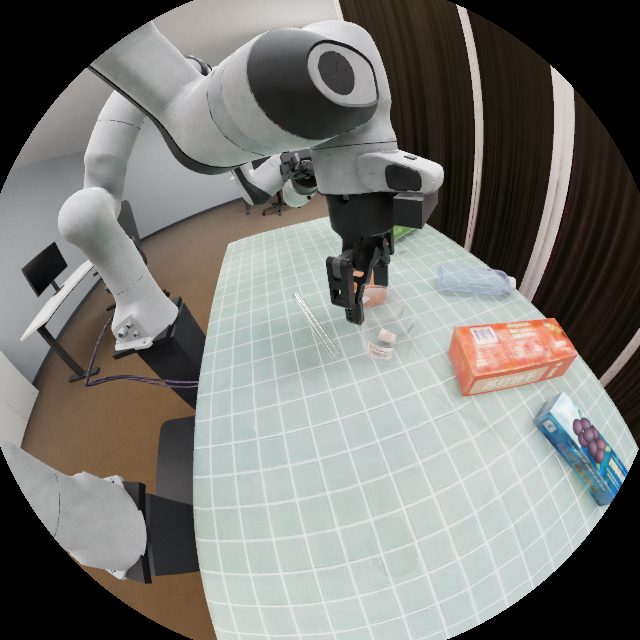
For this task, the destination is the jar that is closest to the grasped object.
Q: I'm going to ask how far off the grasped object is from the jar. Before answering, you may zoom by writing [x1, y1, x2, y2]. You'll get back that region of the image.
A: [290, 200, 440, 350]
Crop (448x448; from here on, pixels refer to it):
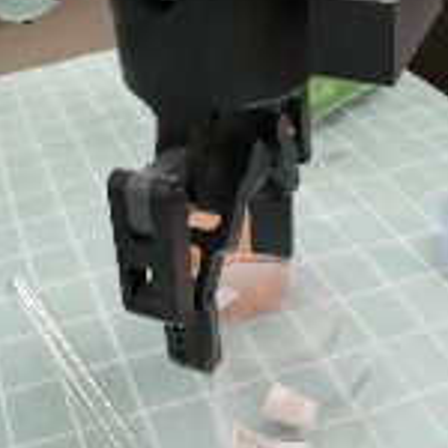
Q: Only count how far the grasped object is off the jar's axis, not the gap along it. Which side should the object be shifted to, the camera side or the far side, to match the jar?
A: The camera side, 6 mm.
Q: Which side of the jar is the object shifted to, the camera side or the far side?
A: The far side, 6 mm.
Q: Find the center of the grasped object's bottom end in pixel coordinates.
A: [253, 321]
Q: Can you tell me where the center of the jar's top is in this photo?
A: [295, 347]
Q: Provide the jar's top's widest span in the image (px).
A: 152
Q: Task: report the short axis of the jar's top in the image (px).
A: 105
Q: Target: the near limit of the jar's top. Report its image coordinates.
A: [295, 405]
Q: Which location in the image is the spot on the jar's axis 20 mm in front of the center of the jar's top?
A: [297, 315]
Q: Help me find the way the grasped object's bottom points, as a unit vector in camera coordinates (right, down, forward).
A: [0.16, 0.71, 0.68]
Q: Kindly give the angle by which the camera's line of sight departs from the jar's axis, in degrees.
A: 47
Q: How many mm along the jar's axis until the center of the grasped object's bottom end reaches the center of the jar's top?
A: 10 mm
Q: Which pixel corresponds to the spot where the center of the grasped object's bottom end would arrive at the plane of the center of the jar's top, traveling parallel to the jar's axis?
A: [253, 337]
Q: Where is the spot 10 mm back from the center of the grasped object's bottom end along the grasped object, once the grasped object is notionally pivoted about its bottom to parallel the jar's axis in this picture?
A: [253, 305]
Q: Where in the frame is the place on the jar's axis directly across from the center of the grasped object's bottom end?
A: [296, 331]
